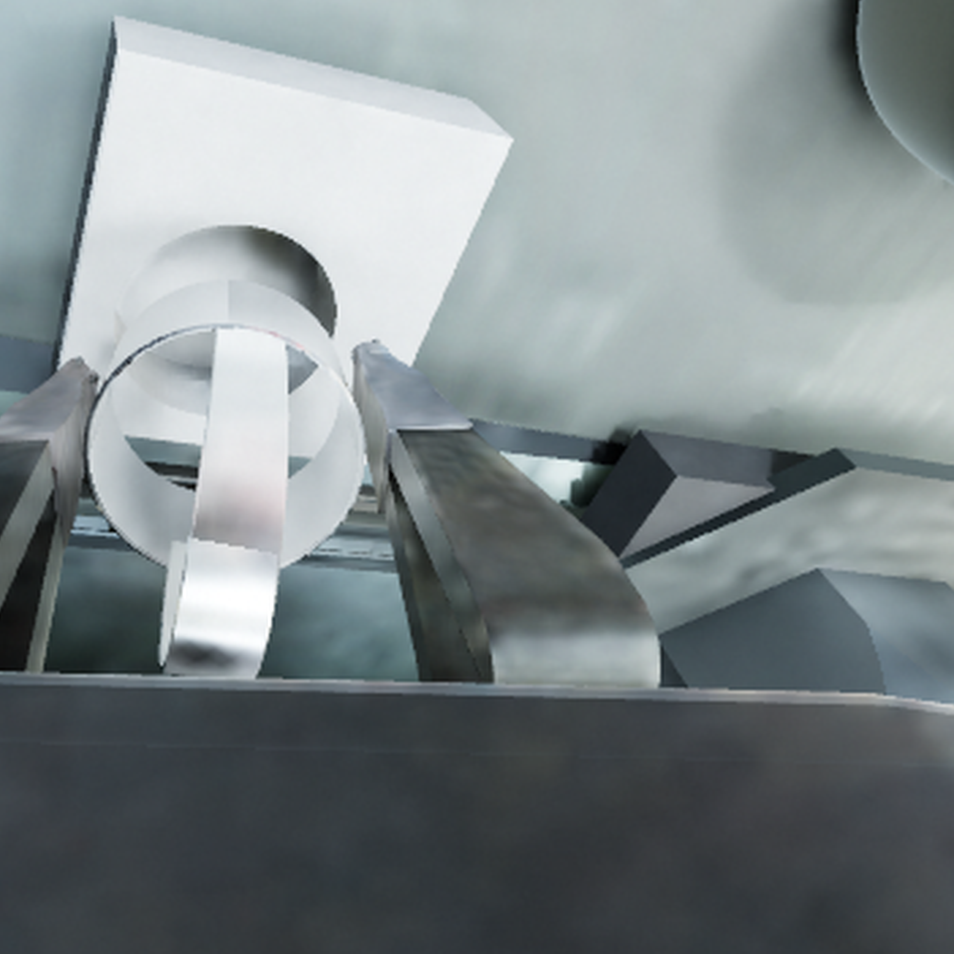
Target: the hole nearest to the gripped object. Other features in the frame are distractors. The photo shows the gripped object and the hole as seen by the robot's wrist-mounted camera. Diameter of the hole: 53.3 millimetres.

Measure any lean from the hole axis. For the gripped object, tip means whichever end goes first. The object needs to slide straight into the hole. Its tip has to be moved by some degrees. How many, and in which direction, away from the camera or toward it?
16 degrees, toward the camera.
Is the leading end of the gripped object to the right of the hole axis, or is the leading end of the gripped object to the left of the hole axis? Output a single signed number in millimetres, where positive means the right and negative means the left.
-3.6
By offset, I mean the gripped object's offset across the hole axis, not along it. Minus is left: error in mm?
-3.6 mm
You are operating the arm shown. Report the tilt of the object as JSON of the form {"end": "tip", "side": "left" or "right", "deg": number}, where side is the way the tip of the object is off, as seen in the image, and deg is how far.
{"end": "tip", "side": "right", "deg": 5}
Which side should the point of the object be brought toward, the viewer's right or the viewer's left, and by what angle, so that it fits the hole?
The viewer's left, 5°
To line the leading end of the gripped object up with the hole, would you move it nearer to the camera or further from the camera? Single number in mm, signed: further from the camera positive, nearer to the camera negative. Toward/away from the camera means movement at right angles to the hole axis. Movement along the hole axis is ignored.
1.3
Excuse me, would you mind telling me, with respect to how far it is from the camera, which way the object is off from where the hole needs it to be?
Too near the camera
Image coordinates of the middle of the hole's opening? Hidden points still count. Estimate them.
x=226, y=327
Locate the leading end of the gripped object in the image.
x=225, y=394
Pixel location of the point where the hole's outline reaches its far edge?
x=245, y=412
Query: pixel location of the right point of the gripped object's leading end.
x=342, y=371
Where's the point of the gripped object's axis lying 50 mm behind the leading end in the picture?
x=222, y=511
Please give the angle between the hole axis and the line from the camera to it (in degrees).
33°
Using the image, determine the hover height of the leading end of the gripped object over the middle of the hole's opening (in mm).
27.2 mm
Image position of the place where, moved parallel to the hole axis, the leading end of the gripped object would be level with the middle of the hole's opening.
x=210, y=326
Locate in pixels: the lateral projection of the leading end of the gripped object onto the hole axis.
x=243, y=395
